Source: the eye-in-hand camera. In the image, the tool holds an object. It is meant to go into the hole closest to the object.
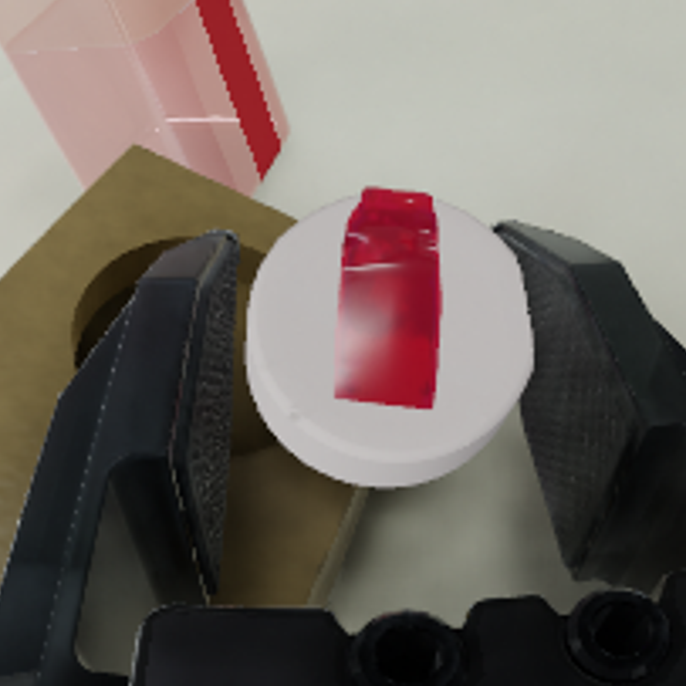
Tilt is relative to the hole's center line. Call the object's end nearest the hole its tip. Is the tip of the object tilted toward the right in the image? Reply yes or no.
yes
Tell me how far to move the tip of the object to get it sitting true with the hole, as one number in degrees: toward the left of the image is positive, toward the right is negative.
7°
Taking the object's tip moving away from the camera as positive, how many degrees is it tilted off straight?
17°
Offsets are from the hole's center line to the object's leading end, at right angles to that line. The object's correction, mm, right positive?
-26.1 mm
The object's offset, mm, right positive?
26.1 mm
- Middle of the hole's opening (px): (205, 336)
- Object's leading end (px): (385, 350)
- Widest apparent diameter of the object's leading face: 273 px
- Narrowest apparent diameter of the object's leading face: 255 px
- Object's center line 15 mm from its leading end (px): (397, 312)
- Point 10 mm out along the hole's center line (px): (212, 299)
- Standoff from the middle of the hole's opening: 10.0 mm
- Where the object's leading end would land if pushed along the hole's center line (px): (366, 385)
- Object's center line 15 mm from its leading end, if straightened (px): (419, 288)
